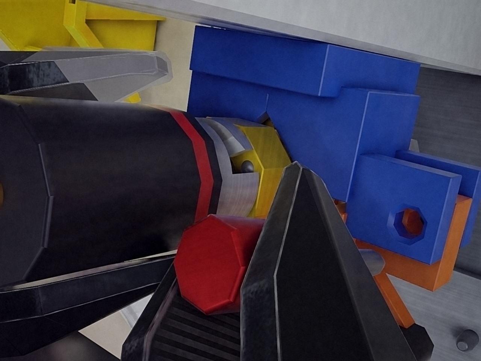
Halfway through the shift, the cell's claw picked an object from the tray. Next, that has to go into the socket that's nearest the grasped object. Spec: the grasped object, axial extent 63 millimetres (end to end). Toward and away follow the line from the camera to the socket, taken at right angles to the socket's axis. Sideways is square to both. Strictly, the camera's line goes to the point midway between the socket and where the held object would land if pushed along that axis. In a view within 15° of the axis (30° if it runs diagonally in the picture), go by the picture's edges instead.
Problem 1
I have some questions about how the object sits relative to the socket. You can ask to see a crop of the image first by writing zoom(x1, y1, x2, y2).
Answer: zoom(310, 170, 470, 330)
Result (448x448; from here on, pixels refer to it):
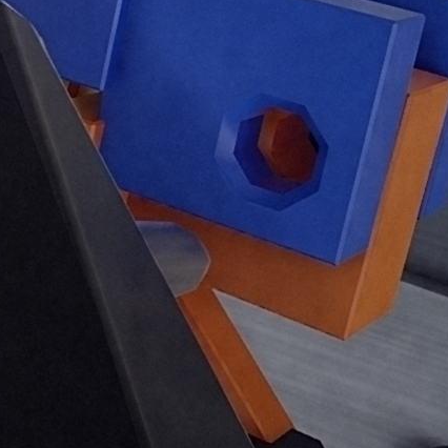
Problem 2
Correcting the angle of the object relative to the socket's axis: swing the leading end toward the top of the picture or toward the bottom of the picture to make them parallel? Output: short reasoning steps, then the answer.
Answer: Leading end at (197, 260)
10 mm back along its center line: (142, 260)
If it were straight, that would be at (145, 283)
The difference has a component of 22.6 px toward the top of the picture
At about 12.44 px/mm, that's 22.6 / 12.44 = 1.8 mm
Its rear end leans asin(1.8 / 10) = 10° that way, so its leading end points toward the bottom of the picture
Answer: up
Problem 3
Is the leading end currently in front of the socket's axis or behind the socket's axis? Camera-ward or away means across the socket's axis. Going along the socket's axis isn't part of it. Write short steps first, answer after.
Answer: Leading end at (197, 260), socket at (270, 152)
Gap along the axis ≈ 6.1 mm
Pushed straight in, it lands at (225, 247)
Its miss has a component of 80.5 px away from the viewer
Scale that way ≈ 10.41 px/mm
Offset = 80.5 / 10.41 = 7.7 mm
Answer: behind
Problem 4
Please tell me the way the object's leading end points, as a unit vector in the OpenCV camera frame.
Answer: [0.63, 0.11, 0.77]
